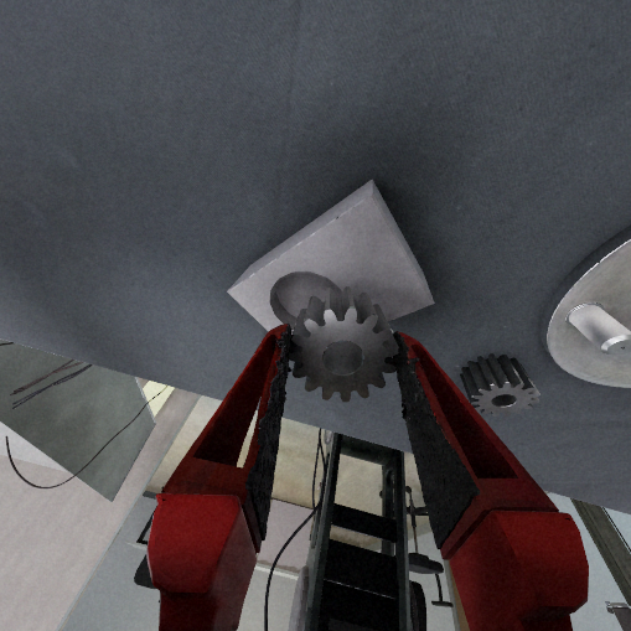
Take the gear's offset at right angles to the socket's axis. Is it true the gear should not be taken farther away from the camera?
No
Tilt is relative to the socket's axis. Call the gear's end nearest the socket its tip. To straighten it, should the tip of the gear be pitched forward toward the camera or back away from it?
The tip should be pitched forward toward the camera.
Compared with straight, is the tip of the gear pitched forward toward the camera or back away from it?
The tip is pitched back away from the camera.
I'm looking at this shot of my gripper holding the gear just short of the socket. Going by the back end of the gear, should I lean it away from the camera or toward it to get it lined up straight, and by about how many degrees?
Away from the camera, 17.2°
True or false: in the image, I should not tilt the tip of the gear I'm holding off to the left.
True
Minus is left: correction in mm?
-19.2 mm
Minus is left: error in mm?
19.2 mm
